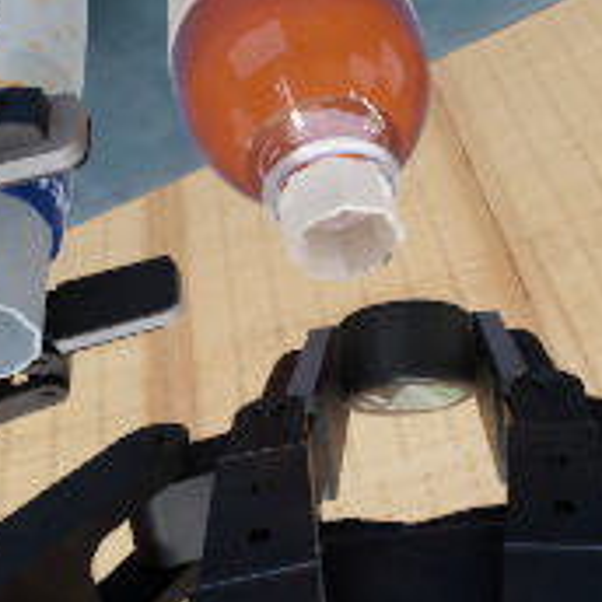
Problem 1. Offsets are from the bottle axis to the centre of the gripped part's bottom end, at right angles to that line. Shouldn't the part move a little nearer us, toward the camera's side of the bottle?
Yes
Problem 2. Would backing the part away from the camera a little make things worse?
Yes
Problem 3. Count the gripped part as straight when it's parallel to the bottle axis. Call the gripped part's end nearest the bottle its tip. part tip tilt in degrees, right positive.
10
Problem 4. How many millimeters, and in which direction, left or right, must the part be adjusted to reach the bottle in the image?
6.9 mm, left
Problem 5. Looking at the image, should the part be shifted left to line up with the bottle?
Yes
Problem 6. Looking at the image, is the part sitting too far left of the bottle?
No
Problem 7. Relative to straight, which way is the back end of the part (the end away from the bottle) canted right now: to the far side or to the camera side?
Far side
